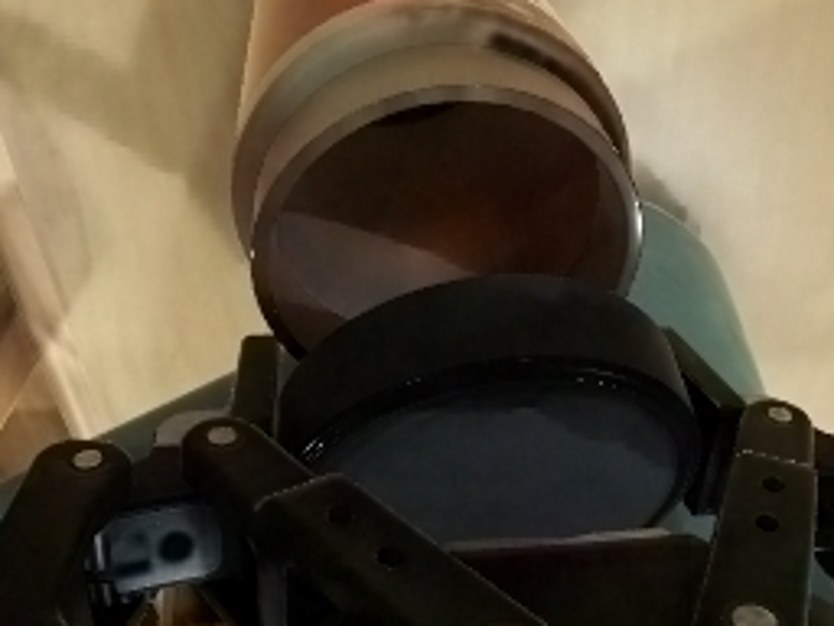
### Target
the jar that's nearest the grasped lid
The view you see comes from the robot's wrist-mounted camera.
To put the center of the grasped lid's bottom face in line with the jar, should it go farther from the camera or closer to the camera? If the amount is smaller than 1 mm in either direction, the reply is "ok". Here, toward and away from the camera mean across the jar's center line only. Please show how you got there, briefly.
Leading end at (478, 425), jar at (451, 268)
Gap along the axis ≈ 8.3 mm
Pushed straight on, it lands at (472, 392)
Its miss has a component of 125.3 px farther from the camera
Scale that way ≈ 4.2 px/mm
Offset = 125.3 / 4.2 = 29.8 mm
So: Closer
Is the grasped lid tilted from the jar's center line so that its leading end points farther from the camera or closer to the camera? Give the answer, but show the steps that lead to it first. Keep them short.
If it were straight, the grasped lid would be seen about 49° from end-on
It's seen about 54° from end-on
Its back end leans 54 - 49 = 5° farther from the camera, so its leading end points closer to the camera
So: Closer
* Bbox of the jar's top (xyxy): [248, 84, 644, 408]
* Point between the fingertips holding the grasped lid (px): (456, 356)
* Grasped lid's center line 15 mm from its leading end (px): (491, 494)
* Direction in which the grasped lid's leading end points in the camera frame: [0.00, -0.70, 0.71]
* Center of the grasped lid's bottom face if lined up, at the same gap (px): (458, 300)
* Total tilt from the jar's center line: 5 degrees
